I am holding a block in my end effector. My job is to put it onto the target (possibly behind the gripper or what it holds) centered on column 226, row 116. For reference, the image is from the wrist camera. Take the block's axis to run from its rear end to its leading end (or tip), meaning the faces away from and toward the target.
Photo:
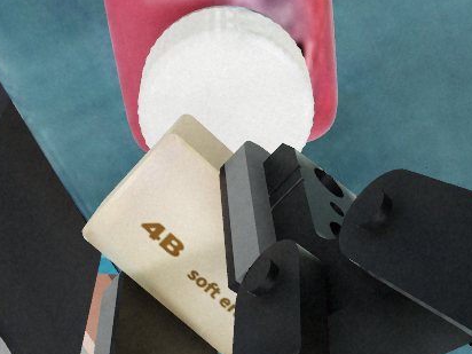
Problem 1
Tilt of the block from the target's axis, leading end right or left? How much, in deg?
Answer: right, 9 degrees
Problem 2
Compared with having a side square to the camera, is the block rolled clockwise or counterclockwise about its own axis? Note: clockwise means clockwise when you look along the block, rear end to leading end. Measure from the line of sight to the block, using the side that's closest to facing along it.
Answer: clockwise
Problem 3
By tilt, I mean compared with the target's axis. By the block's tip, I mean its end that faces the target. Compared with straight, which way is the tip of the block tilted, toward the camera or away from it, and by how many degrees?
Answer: Away from the camera, 7°
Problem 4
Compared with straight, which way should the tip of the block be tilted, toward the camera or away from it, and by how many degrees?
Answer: Toward the camera, 7°
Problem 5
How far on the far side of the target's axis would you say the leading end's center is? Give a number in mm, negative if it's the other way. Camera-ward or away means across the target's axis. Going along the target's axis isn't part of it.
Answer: 8.2
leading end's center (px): (226, 235)
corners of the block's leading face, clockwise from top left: (186, 110), (357, 264), (262, 348), (96, 206)
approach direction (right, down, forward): [-0.05, -0.49, 0.87]
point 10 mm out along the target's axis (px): (227, 135)
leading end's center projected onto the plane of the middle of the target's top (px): (224, 149)
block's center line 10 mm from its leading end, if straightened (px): (227, 265)
